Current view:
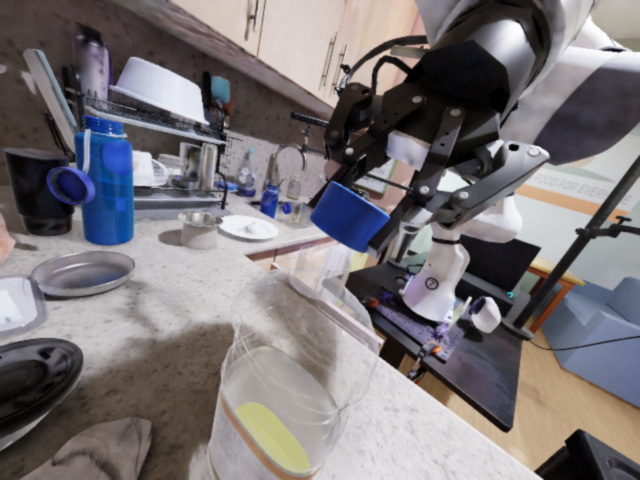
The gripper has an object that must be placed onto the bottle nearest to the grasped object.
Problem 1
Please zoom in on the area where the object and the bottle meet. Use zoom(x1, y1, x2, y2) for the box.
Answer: zoom(280, 150, 410, 280)
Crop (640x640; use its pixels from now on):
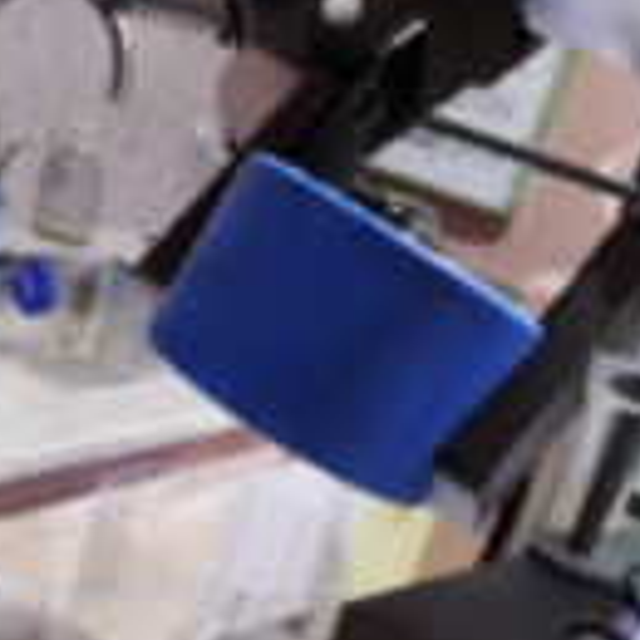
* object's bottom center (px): (283,418)

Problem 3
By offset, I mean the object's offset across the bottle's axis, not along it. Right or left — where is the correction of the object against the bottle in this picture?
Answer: Left
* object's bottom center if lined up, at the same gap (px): (262,407)

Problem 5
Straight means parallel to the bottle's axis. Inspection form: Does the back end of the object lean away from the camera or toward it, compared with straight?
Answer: The back end leans 8° away from the camera.

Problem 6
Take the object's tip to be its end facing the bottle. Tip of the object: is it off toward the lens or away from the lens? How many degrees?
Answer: Toward the lens, 8°
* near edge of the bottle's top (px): (204,583)
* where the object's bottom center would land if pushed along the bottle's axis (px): (245,536)
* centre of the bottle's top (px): (225,524)
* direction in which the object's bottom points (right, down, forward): [-0.52, 0.83, 0.21]

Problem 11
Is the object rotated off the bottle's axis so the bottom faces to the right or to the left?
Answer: left
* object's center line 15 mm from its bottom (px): (347,318)
